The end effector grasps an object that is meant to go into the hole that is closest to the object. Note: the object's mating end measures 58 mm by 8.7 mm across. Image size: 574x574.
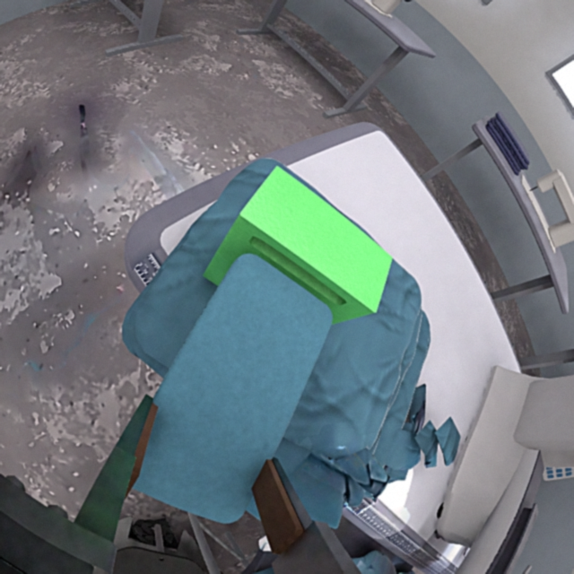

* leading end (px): [290, 282]
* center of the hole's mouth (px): [299, 272]
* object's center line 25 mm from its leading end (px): [268, 325]
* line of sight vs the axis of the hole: 60.0 degrees
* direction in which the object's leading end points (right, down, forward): [0.41, -0.80, 0.45]
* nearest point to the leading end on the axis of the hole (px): [294, 282]
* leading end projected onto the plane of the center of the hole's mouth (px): [295, 272]
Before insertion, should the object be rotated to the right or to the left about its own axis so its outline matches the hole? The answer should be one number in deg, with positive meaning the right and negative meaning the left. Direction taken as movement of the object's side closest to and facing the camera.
-0.8
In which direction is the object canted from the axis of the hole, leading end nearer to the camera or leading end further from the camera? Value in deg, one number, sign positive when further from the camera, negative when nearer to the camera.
0.2
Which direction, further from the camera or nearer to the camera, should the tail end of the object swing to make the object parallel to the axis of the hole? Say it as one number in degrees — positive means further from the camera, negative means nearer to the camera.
0.2
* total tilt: 0.2 degrees
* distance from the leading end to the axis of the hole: 2.8 mm
